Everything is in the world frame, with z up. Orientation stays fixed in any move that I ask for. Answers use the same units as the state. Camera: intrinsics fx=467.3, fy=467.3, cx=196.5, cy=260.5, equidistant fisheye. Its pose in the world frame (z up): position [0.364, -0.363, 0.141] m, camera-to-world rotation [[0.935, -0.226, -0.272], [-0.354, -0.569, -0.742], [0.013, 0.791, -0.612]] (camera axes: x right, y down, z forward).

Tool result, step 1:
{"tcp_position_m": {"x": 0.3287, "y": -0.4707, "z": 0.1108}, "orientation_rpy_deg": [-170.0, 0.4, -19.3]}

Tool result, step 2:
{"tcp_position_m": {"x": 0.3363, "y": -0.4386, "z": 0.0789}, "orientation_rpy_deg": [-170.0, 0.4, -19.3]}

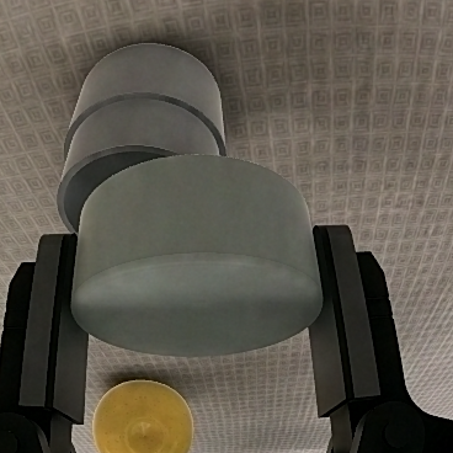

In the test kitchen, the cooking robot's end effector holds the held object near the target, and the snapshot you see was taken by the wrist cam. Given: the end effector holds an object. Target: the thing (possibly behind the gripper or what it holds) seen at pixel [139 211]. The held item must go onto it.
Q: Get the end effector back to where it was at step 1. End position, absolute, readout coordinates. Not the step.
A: {"x": 0.3287, "y": -0.4707, "z": 0.1108}
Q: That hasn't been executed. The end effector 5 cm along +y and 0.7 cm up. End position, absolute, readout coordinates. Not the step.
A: {"x": 0.3363, "y": -0.3886, "z": 0.0859}
